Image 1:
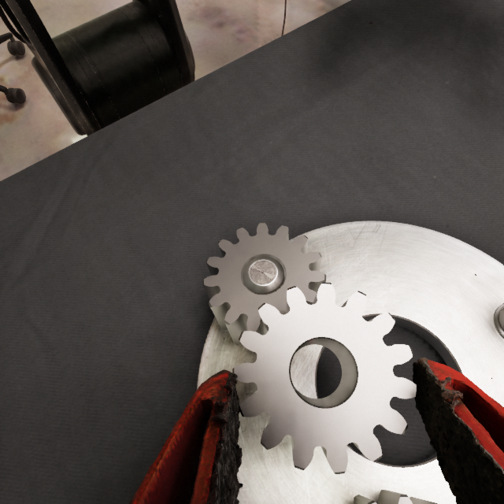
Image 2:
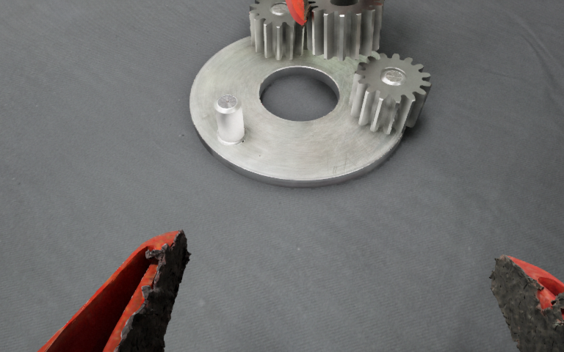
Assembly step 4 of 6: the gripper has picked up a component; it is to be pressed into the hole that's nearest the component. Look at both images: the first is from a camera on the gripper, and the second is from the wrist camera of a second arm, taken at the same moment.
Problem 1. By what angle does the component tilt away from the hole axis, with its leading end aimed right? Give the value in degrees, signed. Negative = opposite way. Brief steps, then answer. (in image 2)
Leading end at (343, 44)
20 mm back along its center line: (344, 10)
If it were straight, that would be at (347, 13)
The difference has a component of 3.7 px left
At about 1.81 px/mm, that's 3.7 / 1.81 = 2.0 mm
Its tail end leans asin(2.0 / 20) = 6° that way, so its leading end points right
Answer: 6
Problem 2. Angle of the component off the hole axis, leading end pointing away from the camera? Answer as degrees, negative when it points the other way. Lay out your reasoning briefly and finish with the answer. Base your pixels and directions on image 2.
Leading end at (343, 44)
20 mm back along its center line: (344, 10)
If it were straight, that would be at (347, 13)
The difference has a component of 3.7 px farther from the camera
At about 1.0 px/mm, that's 3.7 / 1.0 = 3.7 mm
Its tail end leans asin(3.7 / 20) = 11° that way, so its leading end points closer to the camera
Answer: -11
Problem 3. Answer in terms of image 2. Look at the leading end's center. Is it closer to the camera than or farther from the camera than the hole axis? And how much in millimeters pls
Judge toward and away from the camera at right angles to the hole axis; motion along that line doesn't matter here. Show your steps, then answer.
Image 2: leading end at (343, 44), hole at (299, 91)
Image 1: leading end at (315, 371), hole at (389, 383)
Let g be the gap along the axis, d the offset away from image 2's camera, and s the offset to the right in image 2
s ≈ 23.7 mm
In image 2 it looks 28.4 mm out along the axis: 0.75 g + 0.66 d - 0.04 s = 28.4
In image 1 it looks -13.9 mm out along the axis: 0.29 g - 0.86 d - 0.43 s = -13.9
Solving: g = 27.2 mm, d = 13.5 mm
Answer: 13.5 mm farther
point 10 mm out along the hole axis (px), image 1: (396, 377)
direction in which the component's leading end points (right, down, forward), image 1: [0.08, 0.29, 0.95]
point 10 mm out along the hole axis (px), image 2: (299, 79)
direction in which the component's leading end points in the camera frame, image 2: [0.07, 0.74, 0.67]
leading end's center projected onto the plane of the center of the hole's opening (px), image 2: (337, 81)
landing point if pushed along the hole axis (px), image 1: (311, 387)
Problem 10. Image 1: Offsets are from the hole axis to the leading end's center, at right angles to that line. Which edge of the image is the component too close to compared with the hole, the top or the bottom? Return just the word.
bottom
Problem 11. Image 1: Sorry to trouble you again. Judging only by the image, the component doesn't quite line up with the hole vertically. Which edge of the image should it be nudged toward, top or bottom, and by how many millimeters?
Top, 0.9 mm
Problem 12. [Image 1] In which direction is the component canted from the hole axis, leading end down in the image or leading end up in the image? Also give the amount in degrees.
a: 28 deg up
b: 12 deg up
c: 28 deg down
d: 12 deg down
b
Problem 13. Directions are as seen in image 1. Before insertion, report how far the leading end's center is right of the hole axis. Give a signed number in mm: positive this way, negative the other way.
-27.3
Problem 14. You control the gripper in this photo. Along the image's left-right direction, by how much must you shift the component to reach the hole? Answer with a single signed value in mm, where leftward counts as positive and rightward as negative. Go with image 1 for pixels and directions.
-27.3 mm
